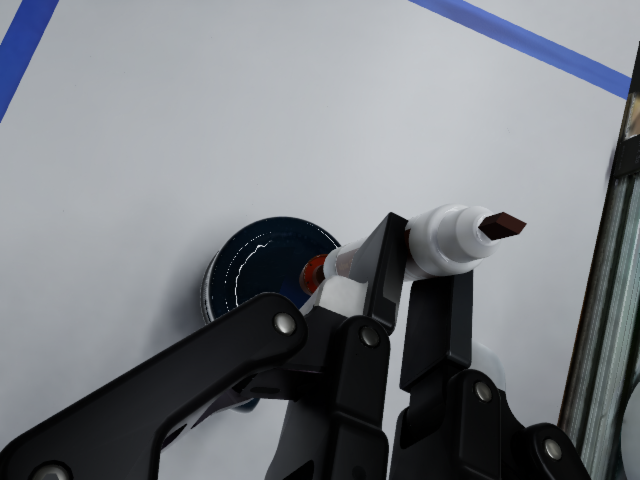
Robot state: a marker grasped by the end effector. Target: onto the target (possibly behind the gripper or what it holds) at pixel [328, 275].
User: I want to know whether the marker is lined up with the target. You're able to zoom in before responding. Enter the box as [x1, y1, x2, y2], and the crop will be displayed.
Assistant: [290, 220, 390, 320]
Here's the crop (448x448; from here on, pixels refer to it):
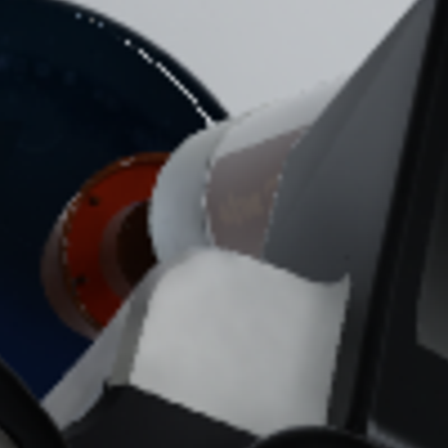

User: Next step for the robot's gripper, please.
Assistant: Tilt the marker's back end 3° left, pivoting on its leading end. Move the marker 4 mm left and 2 mm down in the image. Then slide it straight on.

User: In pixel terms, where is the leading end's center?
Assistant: (245, 220)

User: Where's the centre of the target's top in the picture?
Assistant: (171, 247)

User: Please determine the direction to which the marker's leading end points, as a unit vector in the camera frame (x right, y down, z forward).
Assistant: [-0.26, 0.13, 0.96]

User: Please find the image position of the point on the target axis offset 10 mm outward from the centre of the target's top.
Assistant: (196, 238)

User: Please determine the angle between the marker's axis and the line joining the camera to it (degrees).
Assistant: 18°

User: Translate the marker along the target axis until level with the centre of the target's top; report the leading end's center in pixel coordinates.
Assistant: (217, 231)
